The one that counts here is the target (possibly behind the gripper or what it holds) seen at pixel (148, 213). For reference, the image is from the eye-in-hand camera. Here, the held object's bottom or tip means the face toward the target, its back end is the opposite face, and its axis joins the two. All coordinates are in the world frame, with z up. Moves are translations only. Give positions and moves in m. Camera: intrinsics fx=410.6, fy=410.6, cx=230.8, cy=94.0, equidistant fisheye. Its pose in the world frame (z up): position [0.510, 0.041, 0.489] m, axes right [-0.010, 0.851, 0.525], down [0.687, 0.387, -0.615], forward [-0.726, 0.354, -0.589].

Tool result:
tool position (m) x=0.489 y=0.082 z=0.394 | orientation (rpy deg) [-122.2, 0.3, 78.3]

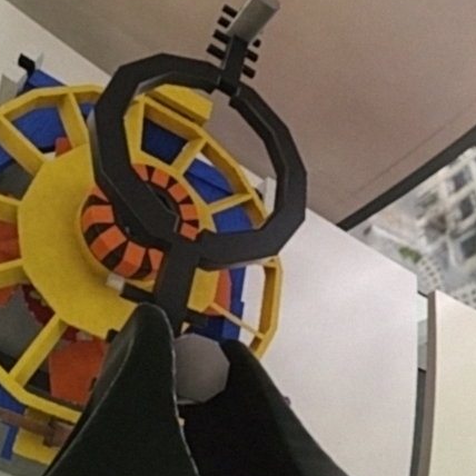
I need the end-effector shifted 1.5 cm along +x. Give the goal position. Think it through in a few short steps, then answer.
Now at x=0.489 y=0.082 z=0.394
Move by x=0.015 y=0.000 z=0.000
x: 0.489 + 0.015 = 0.504
y: 0.082 + 0.000 = 0.082
z: 0.394 + 0.000 = 0.394
=> x=0.504 y=0.082 z=0.394
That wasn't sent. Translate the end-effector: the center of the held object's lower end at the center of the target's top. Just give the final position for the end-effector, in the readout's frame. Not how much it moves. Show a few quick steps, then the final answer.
Now at x=0.489 y=0.082 z=0.394
Move by x=-0.013 y=0.007 z=-0.073
x: 0.489 - 0.013 = 0.476
y: 0.082 + 0.007 = 0.089
z: 0.394 - 0.073 = 0.321
=> x=0.476 y=0.089 z=0.321
